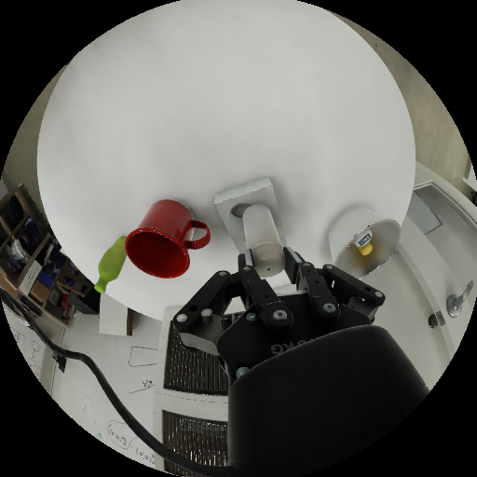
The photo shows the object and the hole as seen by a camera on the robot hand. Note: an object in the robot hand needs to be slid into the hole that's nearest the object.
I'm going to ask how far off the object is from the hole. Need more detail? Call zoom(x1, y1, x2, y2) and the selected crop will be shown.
zoom(200, 180, 320, 300)
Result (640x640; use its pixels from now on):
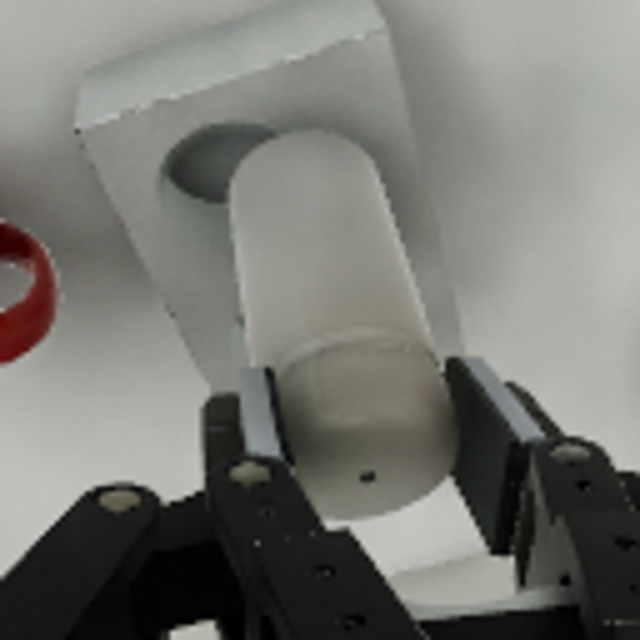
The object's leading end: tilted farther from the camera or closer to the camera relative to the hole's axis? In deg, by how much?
closer, 4.2°
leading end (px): (302, 187)
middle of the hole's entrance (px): (232, 187)
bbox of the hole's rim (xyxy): [156, 121, 308, 247]
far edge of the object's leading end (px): (309, 241)
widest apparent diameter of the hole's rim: 153 px
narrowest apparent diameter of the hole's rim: 125 px
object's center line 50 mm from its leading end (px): (336, 333)
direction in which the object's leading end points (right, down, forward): [-0.06, -0.71, 0.70]
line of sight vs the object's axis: 38.5°
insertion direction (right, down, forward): [-0.04, -0.66, 0.75]
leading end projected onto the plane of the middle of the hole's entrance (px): (301, 183)
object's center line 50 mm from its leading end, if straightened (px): (332, 321)
